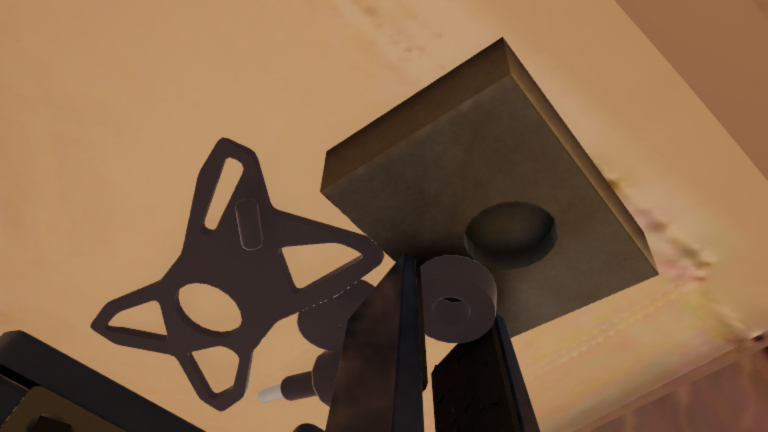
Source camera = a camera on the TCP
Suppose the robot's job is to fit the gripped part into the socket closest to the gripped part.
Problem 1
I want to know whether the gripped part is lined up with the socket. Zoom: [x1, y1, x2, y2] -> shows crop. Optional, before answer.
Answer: [280, 70, 610, 400]
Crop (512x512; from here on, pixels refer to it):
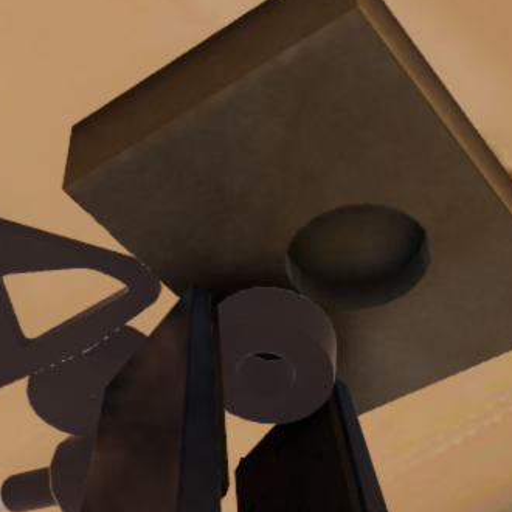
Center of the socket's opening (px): (357, 259)
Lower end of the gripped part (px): (270, 337)
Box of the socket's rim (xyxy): [284, 203, 431, 309]
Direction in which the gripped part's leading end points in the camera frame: [0.16, -0.57, 0.81]
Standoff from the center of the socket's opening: 3.4 mm
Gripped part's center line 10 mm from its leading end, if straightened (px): (272, 381)
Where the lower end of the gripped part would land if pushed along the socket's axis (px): (269, 323)
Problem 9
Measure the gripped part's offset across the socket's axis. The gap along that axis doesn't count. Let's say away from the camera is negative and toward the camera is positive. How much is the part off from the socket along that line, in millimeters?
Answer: -13.6 mm
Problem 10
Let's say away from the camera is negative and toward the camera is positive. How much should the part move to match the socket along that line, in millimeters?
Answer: +13.6 mm
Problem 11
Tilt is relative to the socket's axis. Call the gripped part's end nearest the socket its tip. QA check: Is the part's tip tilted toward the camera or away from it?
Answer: The tip is tilted 7.6° away from the camera.
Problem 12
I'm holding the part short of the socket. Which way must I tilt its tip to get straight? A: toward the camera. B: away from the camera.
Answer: A
